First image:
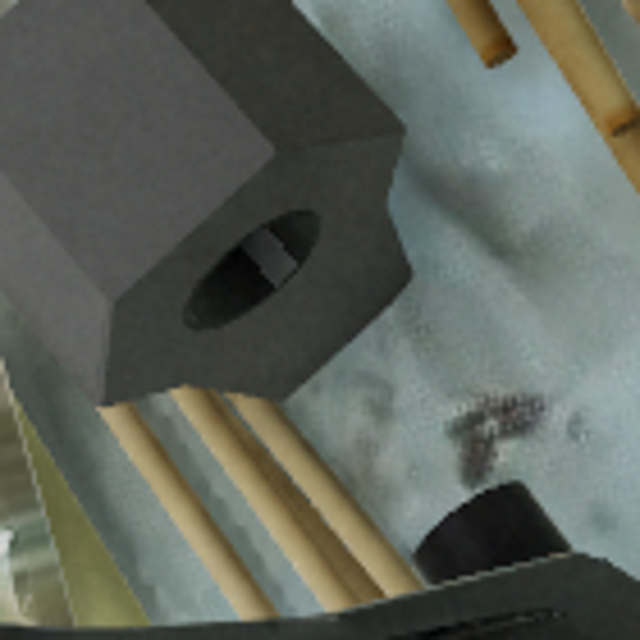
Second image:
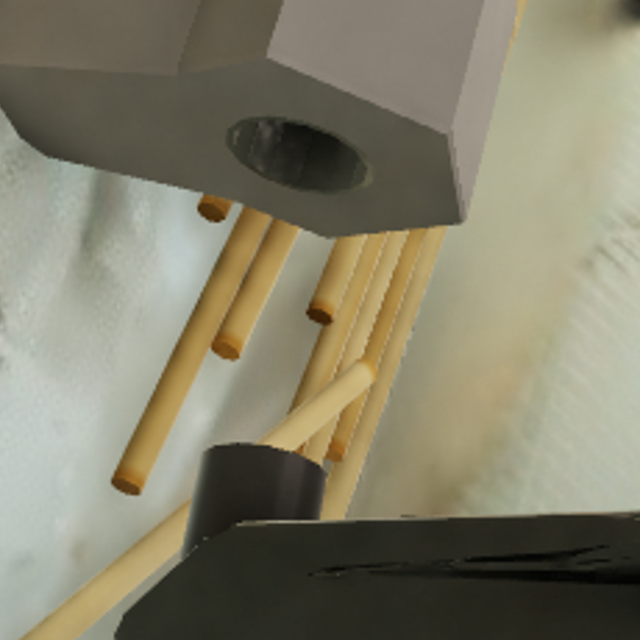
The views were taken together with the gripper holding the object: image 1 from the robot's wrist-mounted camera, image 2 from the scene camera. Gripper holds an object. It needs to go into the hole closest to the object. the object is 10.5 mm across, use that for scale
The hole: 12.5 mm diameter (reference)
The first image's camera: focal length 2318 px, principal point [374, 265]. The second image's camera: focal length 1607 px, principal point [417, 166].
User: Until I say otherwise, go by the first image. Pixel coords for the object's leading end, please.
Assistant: [470, 527]

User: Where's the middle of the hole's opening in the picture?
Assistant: [253, 271]

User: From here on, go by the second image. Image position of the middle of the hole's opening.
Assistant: [300, 157]

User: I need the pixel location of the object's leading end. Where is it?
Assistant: [263, 468]

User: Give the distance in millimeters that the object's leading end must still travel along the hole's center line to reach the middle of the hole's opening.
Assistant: 28.4 mm

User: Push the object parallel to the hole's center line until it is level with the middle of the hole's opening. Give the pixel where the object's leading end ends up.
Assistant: [350, 166]

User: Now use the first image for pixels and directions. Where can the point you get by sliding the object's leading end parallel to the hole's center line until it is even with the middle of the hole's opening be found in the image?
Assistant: [237, 255]

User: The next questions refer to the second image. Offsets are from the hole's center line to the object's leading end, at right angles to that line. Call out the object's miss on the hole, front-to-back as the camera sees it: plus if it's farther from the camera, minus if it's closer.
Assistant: -1.0 mm

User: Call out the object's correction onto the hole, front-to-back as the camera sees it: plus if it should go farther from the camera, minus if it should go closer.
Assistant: +1.0 mm

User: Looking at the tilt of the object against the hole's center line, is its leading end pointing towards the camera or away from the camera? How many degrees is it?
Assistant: 5.1 deg away

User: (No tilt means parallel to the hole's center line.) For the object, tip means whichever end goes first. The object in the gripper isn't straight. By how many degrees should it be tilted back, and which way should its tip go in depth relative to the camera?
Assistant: 5.1°, tip toward the camera

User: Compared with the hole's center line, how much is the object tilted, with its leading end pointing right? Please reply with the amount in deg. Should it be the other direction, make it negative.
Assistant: -5.1

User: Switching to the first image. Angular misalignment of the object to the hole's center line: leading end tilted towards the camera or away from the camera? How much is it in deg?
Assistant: 6.1 deg away

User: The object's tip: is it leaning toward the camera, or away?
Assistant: away
